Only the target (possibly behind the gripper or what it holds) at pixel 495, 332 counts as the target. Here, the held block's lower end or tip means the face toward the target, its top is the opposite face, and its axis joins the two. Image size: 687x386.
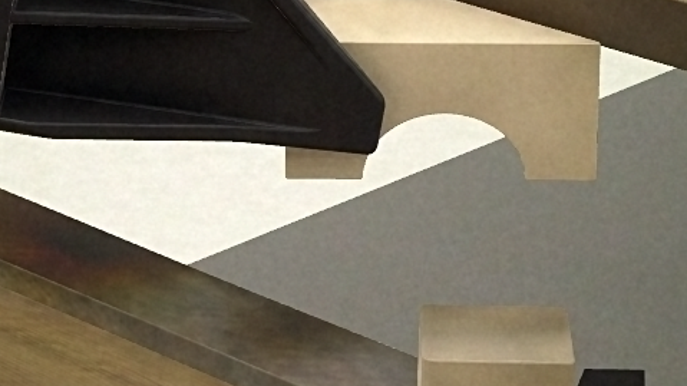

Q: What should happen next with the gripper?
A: Shift the held block 12.5 mm to the right and 13.0 mm nearer to the camera. Then push it straight on.

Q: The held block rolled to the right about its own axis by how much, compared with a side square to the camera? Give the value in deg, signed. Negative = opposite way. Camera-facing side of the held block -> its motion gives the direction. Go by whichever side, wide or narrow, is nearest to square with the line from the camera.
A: 2
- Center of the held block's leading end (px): [438, 153]
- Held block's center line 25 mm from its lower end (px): [440, 37]
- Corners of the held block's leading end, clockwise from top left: [287, 127], [587, 129], [596, 181], [285, 179]
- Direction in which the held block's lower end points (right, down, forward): [0.00, 0.93, 0.37]
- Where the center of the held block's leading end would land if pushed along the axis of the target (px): [435, 304]
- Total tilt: 1 deg
